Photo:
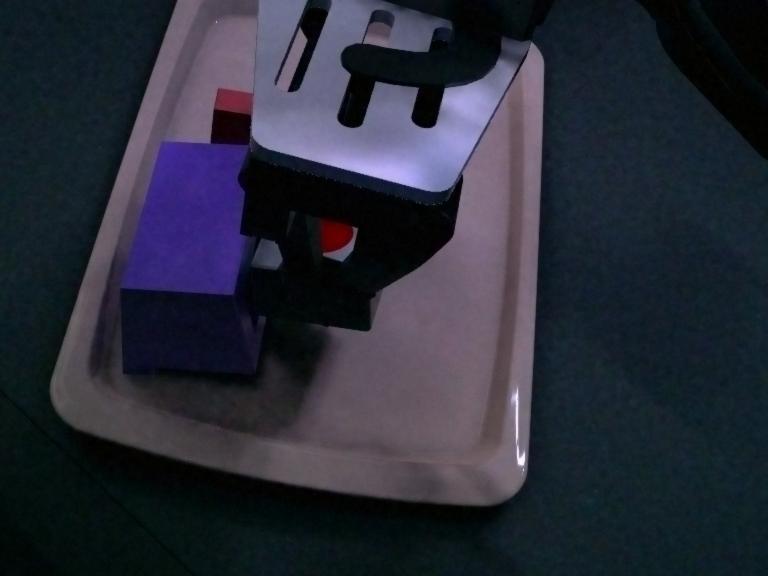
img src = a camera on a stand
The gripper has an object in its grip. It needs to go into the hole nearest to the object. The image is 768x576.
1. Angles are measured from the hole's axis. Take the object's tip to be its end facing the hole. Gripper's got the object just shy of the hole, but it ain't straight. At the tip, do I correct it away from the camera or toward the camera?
Toward

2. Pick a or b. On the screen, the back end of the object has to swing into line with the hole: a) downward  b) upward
b

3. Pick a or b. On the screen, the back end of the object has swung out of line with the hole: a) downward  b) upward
a

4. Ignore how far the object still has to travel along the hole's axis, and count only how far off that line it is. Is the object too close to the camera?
No.

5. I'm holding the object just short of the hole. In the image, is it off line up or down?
up

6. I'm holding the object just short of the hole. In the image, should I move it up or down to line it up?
down
